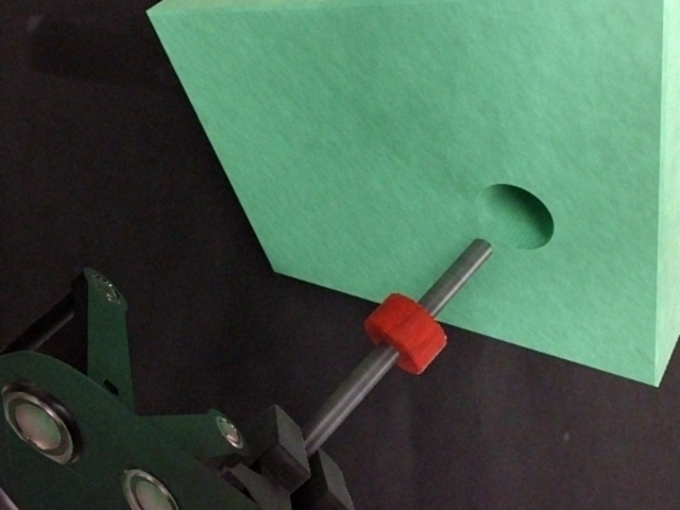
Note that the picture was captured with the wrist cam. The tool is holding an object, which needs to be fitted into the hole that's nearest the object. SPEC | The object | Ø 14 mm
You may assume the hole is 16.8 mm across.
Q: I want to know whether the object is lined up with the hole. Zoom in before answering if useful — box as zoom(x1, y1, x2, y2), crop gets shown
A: zoom(280, 110, 560, 390)
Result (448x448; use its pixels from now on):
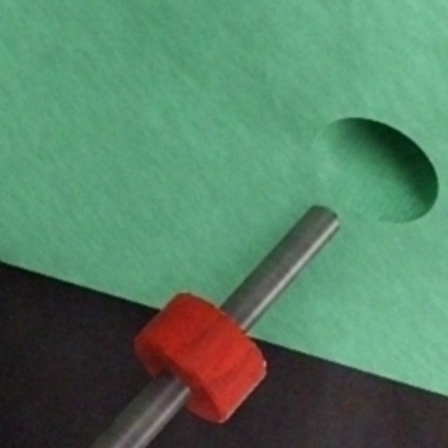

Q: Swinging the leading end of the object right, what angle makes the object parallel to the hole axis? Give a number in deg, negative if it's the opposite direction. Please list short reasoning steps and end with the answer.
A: Leading end at [329, 213]
30 mm back along its center line: [171, 388]
If it were straight, that would be at [206, 390]
The difference has a component of 31.5 px left
At about 9.02 px/mm, that's 31.5 / 9.02 = 3.5 mm
Its back end leans asin(3.5 / 30) = 7° that way, so its leading end points right
So: -7

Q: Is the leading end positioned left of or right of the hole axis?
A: left

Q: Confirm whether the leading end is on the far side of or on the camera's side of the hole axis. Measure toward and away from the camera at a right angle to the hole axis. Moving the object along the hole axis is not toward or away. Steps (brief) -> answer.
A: Leading end at [329, 213], hole at [373, 171]
Gap along the axis ≈ 7.6 mm
Pushed straight in, it lands at [355, 175]
Its miss has a component of 12.3 px away from the camera
Scale that way ≈ 5.39 px/mm
Offset = 12.3 / 5.39 = 2.3 mm
So: far side

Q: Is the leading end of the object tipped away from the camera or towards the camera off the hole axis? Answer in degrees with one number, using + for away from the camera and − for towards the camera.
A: -13

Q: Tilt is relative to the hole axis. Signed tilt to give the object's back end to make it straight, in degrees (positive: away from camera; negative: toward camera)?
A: -13°
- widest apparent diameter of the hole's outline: 137 px
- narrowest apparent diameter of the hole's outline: 92 px
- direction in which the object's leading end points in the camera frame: [0.68, -0.68, 0.29]
